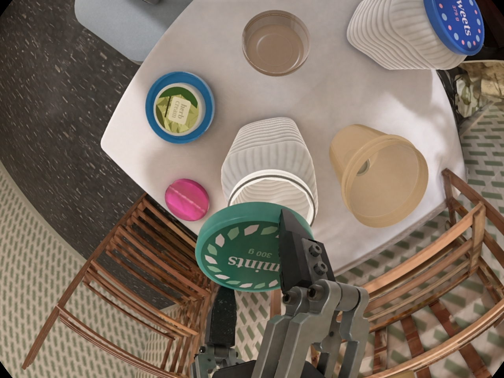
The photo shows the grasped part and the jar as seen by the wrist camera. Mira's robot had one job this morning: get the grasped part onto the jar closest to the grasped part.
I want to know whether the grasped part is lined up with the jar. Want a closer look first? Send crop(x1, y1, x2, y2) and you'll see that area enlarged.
crop(180, 150, 370, 340)
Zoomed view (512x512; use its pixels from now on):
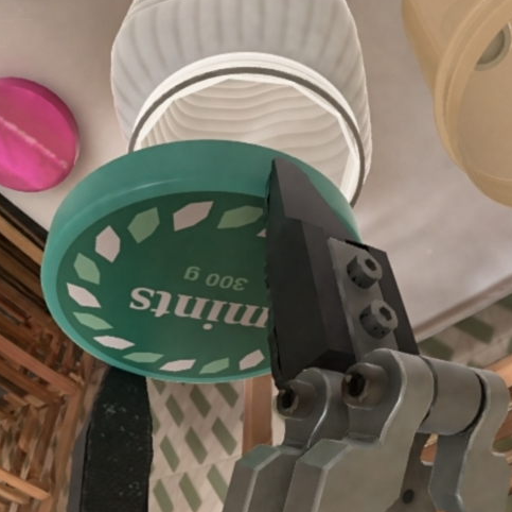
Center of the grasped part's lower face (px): x=204, y=267
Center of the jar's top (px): x=245, y=177
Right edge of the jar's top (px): x=364, y=181
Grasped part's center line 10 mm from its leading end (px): x=204, y=295
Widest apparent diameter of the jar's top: 239 px
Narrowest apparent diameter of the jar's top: 194 px
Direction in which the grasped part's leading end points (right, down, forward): [0.00, -0.53, 0.85]
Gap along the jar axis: 50.1 mm
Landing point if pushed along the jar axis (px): x=213, y=164
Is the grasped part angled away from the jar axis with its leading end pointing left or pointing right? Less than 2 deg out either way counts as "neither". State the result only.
Left
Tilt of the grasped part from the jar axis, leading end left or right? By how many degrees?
Left, 5 deg
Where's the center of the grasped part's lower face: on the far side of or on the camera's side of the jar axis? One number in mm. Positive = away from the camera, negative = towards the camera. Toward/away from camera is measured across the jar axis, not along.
-5.0
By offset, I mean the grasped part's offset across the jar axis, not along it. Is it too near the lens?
Yes
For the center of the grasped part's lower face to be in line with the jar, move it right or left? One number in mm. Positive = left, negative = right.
-11.5
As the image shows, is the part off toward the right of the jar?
No
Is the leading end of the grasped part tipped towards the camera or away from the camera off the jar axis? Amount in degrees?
Towards, 3 deg
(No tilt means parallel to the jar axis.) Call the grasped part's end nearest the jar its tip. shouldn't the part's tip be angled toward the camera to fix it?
no
